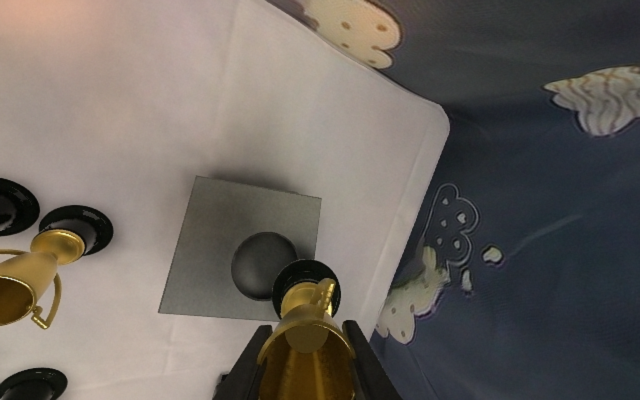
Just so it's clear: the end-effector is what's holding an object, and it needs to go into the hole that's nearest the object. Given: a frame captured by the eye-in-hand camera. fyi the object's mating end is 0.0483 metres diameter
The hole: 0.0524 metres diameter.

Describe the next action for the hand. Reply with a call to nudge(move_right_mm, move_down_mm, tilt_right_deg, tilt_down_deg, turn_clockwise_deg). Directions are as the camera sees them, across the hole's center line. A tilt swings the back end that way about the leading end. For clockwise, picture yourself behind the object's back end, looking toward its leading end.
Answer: nudge(-28.0, -19.2, 10, -6, 0)
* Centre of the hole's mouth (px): [266, 265]
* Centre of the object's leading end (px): [306, 294]
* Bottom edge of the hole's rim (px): [264, 301]
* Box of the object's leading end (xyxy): [271, 258, 340, 331]
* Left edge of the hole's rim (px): [231, 265]
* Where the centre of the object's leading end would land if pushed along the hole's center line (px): [301, 290]
